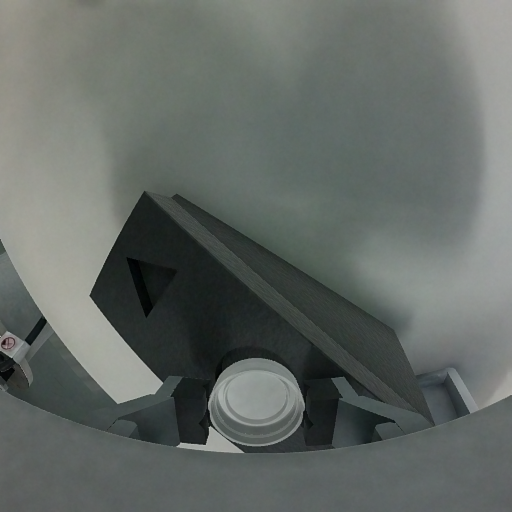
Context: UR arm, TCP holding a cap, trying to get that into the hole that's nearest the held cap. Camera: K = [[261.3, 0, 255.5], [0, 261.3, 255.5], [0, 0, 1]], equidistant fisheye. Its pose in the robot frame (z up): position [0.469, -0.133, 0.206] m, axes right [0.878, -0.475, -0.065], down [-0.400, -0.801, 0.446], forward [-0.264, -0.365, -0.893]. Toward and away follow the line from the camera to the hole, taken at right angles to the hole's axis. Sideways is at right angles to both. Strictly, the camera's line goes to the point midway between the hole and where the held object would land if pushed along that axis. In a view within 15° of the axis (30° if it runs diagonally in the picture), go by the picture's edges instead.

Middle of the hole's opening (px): (254, 384)
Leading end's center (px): (256, 394)
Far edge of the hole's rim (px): (239, 411)
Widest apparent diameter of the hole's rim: 84 px
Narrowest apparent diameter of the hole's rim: 68 px
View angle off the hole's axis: 35°
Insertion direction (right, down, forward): [0.27, -0.05, 0.96]
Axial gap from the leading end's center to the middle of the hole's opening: 4.3 mm
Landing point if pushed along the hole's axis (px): (259, 389)
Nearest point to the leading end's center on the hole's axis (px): (251, 389)

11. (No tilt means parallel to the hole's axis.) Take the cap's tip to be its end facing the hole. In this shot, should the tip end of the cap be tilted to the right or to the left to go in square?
It should be tilted to the right.

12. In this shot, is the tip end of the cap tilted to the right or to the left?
It's tilted to the left.

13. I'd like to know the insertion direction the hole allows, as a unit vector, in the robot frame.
[0.00, -0.44, -0.90]

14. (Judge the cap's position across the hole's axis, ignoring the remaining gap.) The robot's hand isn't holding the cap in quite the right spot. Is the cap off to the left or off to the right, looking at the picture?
It's off to the right.

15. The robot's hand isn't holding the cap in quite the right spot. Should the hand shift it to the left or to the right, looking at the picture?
It should shift it to the left.

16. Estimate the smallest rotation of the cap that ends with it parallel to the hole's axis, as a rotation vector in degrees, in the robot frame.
[-3, -13, 6]

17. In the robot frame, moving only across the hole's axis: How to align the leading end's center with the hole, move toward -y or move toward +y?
+y

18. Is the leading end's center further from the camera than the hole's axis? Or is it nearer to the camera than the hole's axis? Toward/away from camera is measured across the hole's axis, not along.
Further

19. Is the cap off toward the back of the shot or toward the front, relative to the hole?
Toward the back

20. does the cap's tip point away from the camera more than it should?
yes

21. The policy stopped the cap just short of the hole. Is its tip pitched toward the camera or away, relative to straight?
Its tip is pitched away from the camera.

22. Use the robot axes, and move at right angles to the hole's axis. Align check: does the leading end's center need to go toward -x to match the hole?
Yes
